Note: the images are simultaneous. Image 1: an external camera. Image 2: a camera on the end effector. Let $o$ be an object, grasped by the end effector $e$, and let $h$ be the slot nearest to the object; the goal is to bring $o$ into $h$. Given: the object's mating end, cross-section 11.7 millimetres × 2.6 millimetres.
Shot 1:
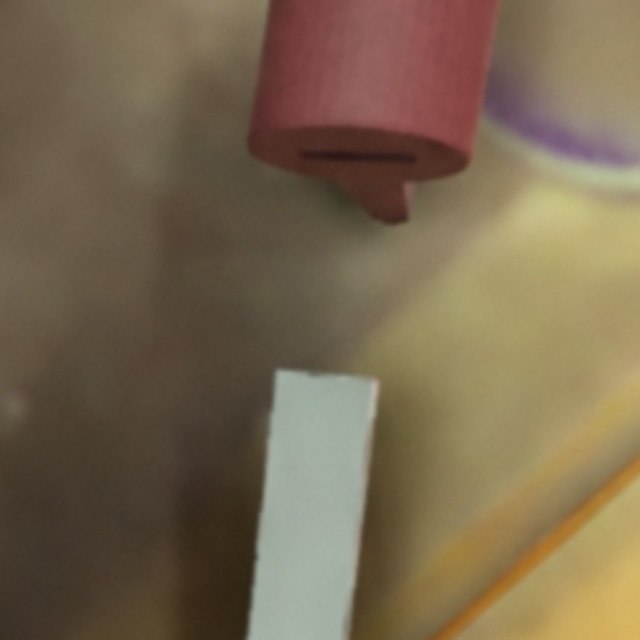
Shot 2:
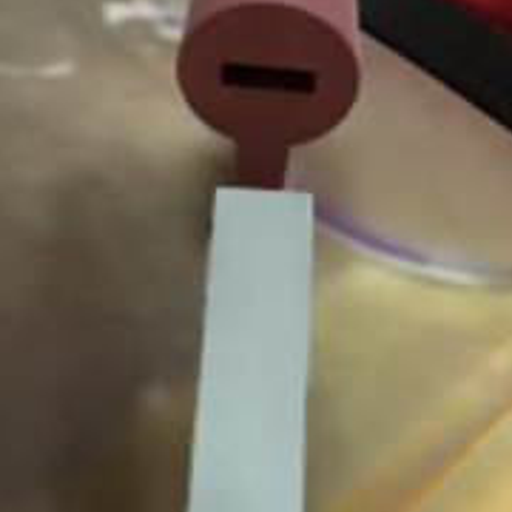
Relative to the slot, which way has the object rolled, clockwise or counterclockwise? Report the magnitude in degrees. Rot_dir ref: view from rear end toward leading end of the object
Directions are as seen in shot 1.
2 degrees counterclockwise
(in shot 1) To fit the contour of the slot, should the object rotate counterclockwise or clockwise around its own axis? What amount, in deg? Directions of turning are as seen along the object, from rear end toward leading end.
2 degrees clockwise
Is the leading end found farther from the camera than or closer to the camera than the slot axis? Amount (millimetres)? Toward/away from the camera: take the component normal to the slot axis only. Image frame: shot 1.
2 mm farther
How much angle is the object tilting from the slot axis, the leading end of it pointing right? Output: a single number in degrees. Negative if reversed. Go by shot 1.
-3
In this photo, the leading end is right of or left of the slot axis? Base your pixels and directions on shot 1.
Right
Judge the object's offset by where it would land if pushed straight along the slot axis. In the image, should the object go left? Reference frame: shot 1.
Yes
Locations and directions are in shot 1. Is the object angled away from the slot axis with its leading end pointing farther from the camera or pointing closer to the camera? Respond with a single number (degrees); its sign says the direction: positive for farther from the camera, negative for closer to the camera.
-9
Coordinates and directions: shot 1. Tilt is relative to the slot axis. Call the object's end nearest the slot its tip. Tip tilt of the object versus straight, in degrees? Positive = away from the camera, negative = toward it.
-9°
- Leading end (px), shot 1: [326, 373]
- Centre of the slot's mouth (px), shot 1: [355, 156]
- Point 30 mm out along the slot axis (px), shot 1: [311, 417]
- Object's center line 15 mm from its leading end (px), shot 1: [312, 499]
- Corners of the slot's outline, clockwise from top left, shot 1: [294, 150], [413, 154], [416, 163], [300, 159]
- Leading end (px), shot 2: [262, 194]
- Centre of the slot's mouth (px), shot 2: [268, 78]
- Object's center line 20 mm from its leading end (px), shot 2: [255, 325]
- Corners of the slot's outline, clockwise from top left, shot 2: [220, 62], [317, 72], [315, 94], [219, 85]
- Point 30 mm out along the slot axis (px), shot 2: [257, 207]
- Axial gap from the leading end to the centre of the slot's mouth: 25 mm
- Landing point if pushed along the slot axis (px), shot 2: [270, 91]
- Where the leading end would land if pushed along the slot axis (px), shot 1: [361, 161]
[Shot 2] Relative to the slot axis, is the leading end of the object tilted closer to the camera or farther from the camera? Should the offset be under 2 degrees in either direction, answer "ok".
Closer
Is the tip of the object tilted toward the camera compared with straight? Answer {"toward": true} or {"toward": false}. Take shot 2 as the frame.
{"toward": true}
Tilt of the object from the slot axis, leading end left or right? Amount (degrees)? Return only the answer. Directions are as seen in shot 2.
1 degree left
